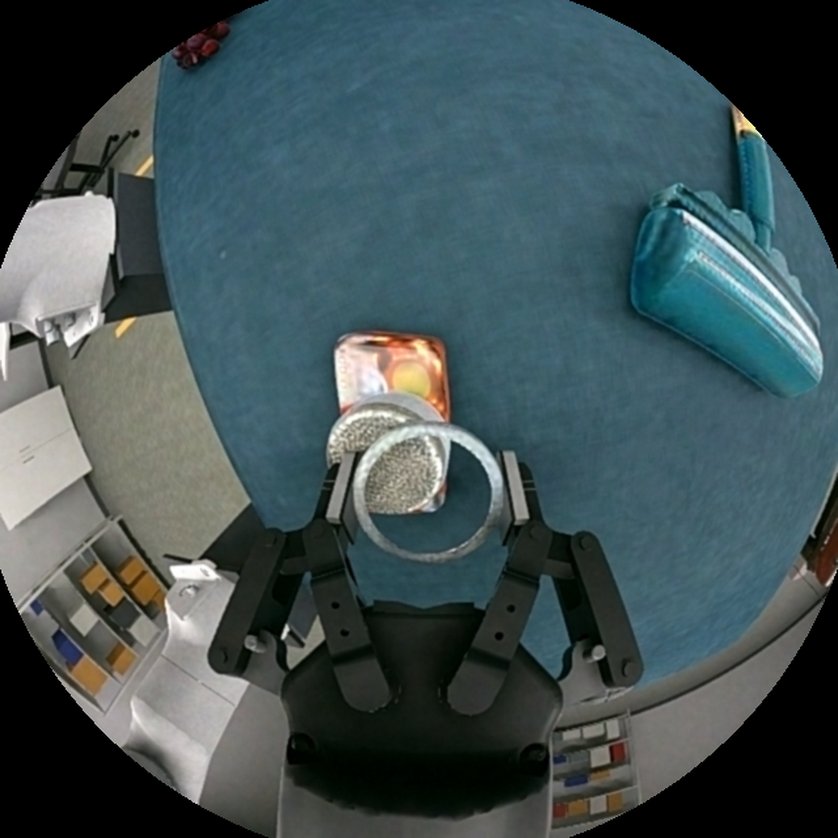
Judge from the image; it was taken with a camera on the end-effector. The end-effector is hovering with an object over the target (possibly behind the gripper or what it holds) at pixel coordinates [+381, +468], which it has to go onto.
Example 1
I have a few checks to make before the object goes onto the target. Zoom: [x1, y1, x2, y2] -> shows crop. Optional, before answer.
[310, 300, 660, 650]
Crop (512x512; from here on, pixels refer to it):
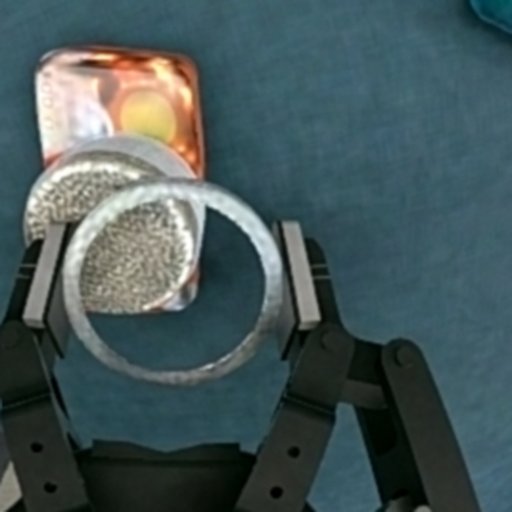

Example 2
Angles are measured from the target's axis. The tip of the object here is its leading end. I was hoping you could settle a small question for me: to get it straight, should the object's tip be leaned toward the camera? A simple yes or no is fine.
Yes

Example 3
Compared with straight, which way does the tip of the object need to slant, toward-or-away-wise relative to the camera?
Toward the camera

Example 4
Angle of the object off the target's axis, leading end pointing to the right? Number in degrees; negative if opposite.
0

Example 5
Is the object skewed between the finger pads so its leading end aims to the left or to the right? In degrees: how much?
0°

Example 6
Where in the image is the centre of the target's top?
(104, 246)

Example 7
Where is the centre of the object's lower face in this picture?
(172, 282)

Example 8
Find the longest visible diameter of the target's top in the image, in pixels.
176

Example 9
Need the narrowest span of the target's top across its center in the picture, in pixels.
145

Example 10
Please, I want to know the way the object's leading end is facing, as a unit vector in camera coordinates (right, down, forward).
[0.06, -0.11, 0.99]

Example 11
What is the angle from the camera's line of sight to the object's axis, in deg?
20

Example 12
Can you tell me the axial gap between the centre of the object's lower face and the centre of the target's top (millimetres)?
9.5

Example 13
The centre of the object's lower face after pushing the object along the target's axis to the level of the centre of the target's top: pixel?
(176, 265)

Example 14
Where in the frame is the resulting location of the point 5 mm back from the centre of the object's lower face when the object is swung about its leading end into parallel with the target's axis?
(170, 293)
